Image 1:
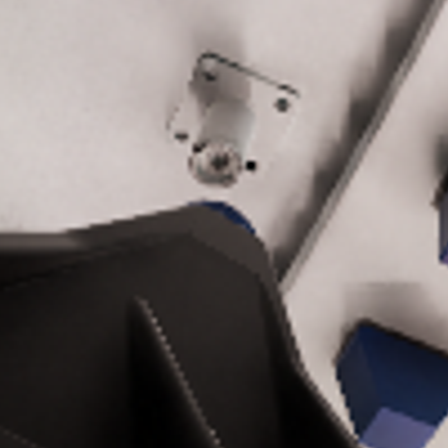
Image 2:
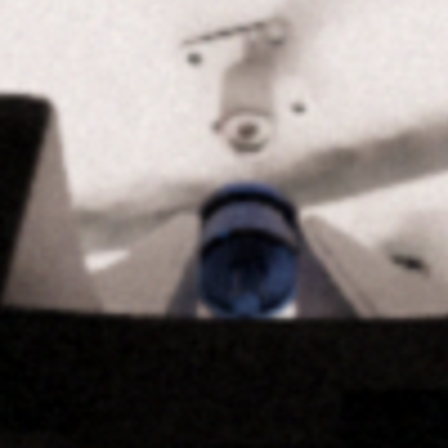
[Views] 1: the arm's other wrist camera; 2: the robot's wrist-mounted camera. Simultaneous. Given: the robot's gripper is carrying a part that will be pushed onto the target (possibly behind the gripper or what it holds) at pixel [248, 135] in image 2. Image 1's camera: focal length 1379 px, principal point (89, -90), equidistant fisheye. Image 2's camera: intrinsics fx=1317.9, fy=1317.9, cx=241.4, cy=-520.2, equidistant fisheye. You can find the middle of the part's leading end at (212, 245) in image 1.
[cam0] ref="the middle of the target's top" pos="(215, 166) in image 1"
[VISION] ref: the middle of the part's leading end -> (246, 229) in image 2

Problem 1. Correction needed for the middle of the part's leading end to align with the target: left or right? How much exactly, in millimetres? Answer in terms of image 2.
0.5 mm right

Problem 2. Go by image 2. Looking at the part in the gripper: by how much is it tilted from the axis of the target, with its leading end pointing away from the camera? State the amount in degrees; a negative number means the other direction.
12

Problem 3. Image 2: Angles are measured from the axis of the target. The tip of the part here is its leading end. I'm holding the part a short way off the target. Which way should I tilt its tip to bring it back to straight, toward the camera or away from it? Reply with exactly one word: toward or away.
toward

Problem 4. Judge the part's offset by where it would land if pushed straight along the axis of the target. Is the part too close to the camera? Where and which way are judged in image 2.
No.

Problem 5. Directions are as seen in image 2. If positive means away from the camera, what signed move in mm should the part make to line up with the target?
-3.7 mm
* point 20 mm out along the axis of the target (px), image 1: (191, 235)
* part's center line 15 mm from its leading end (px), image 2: (247, 278)
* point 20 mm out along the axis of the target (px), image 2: (250, 216)
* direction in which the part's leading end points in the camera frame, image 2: [-0.01, 0.15, 0.99]
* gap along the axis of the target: 17.8 mm
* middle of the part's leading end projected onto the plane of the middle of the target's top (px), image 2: (244, 157)
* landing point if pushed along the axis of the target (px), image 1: (232, 183)
